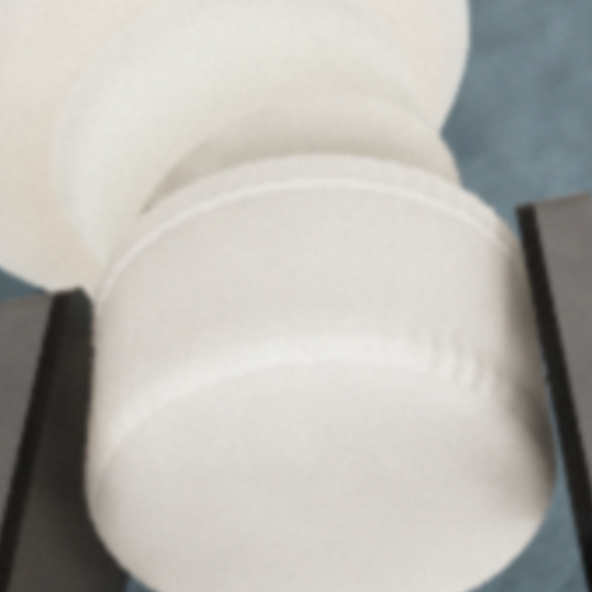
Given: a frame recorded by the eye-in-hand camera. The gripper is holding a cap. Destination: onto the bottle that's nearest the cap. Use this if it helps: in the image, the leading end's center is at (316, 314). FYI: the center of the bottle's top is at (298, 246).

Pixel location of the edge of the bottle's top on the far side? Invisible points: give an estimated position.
(356, 353)
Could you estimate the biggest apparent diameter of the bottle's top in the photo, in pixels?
359 px
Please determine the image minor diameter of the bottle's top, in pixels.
261 px
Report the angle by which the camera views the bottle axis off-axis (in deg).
43 degrees
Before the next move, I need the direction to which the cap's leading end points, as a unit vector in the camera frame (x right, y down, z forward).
[-0.07, -0.66, 0.75]
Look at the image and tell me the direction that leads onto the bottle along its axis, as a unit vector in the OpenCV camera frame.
[-0.38, -0.54, 0.75]
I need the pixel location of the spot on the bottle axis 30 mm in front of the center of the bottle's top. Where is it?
(420, 465)
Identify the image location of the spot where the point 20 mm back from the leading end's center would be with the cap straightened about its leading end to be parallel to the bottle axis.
(400, 469)
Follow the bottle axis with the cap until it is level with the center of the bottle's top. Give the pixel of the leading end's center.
(281, 248)
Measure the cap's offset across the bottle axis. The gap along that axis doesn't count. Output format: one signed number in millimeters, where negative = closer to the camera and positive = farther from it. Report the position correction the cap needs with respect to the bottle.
0.8
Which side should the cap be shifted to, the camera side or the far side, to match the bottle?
The far side, 0.8 mm.
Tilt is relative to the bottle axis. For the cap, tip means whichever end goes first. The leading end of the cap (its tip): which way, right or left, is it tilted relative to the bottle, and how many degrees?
Right, 19°
